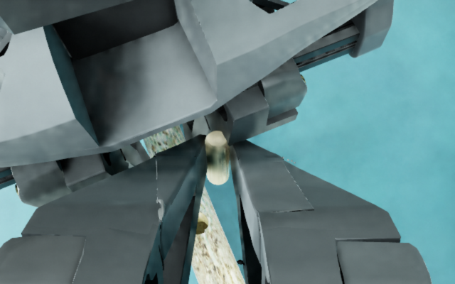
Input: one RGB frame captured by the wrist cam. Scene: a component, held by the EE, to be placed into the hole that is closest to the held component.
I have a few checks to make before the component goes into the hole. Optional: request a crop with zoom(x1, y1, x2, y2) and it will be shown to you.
zoom(120, 90, 290, 260)
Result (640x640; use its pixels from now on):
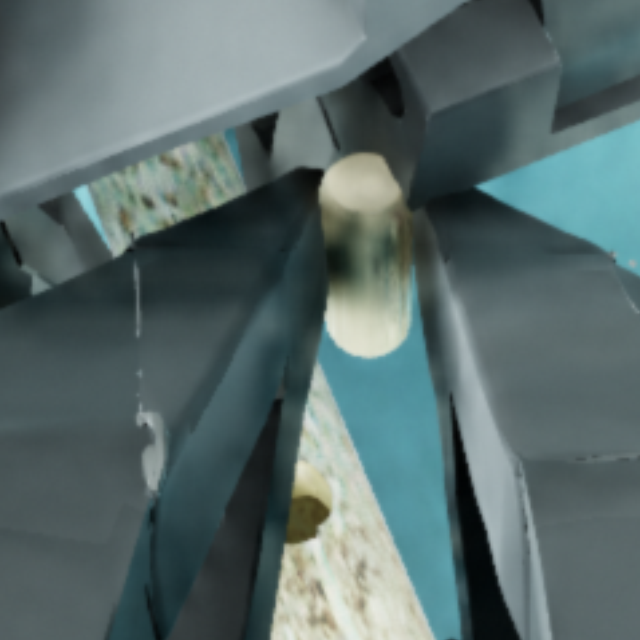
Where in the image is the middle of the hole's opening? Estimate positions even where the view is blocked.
(293, 502)
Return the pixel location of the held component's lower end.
(368, 330)
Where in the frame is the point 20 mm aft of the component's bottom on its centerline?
(366, 211)
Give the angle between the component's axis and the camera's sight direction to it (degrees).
30°
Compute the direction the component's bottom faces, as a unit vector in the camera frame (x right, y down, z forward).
[-0.01, 0.57, 0.82]
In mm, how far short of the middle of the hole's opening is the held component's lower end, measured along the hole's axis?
Hard to tell from nearly end-on: roughly 0 to 19 mm. A look from the side would help.
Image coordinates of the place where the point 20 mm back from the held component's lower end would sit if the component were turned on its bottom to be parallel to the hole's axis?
(362, 263)
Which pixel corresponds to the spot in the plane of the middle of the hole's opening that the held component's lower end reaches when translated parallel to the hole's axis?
(372, 372)
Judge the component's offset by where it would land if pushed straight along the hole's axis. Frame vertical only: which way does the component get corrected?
Toward the bottom
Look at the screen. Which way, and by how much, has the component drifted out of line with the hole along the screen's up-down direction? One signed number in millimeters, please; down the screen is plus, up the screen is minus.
-13.3 mm
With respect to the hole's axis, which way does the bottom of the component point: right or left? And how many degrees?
Left, 1°
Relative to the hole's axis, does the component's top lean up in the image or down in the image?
Up
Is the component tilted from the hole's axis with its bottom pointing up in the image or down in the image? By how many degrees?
Down, 14°
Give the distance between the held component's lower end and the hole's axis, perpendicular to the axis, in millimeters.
15.4 mm
